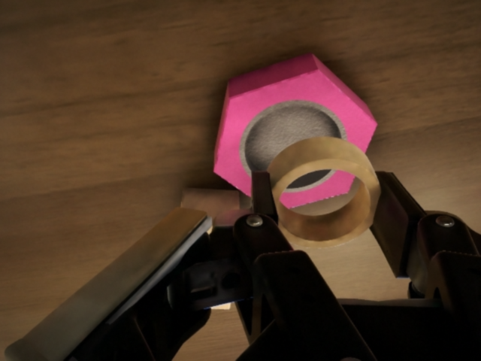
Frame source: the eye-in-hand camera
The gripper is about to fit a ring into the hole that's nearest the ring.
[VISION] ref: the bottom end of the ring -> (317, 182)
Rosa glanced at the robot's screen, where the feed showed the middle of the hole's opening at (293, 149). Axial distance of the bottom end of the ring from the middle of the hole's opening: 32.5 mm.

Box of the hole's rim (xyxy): [244, 105, 341, 188]
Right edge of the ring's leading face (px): (371, 169)
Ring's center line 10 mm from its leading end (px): (321, 199)
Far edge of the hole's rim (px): (303, 186)
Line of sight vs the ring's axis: 37.8°
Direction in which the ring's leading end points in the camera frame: [-0.01, -0.59, 0.81]
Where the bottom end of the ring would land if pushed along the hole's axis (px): (305, 138)
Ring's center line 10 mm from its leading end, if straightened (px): (322, 198)
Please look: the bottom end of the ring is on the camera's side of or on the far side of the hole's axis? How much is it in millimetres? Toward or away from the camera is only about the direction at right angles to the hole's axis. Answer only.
Camera's side, 3.8 mm
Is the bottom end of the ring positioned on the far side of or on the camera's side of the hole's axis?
Camera's side
